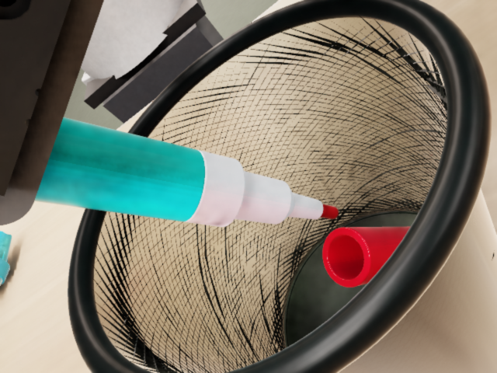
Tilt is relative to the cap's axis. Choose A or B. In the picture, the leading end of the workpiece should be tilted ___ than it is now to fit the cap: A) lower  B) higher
B
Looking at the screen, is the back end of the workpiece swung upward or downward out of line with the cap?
upward
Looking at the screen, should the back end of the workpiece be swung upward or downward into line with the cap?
downward
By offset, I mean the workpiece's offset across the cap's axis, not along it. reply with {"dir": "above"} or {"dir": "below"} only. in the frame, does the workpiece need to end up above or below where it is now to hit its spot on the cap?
{"dir": "below"}
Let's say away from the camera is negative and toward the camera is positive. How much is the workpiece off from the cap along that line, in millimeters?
+2 mm
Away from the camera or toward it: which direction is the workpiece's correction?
Away from the camera.
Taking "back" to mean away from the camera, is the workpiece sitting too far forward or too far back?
too far forward
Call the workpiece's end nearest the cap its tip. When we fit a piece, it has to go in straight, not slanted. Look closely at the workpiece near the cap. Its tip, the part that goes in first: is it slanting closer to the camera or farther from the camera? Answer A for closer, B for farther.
A
